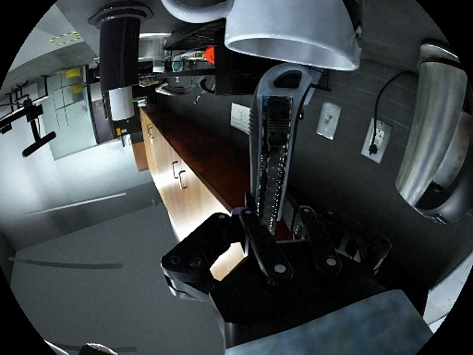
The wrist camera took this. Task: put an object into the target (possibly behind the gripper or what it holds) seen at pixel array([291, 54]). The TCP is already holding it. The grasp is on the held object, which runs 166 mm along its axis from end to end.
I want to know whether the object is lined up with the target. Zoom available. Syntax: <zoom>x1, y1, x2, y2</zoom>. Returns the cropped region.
<zoom>190, 0, 440, 250</zoom>
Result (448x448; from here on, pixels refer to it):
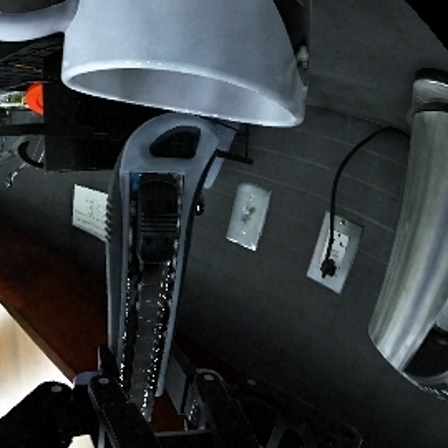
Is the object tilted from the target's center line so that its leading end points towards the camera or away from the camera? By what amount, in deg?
Away, 1°
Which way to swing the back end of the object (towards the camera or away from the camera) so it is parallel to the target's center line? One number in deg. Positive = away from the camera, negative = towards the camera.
1
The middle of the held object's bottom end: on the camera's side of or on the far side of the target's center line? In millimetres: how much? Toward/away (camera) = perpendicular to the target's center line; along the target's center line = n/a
Unclear from this view: probably between 1.0 mm to the far side and 18.0 mm to the far side. I'd look again from closer, or from another side.
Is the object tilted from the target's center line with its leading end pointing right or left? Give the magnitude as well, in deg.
Left, 5°
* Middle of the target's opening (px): (182, 96)
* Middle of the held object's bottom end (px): (179, 113)
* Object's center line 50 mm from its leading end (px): (173, 230)
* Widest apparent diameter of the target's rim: 225 px
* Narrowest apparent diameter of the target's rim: 37 px
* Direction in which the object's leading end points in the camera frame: [-0.01, -0.86, -0.51]
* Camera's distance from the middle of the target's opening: 12.3 cm
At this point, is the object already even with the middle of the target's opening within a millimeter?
No
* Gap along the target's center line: 5.2 mm
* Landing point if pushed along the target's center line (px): (181, 101)
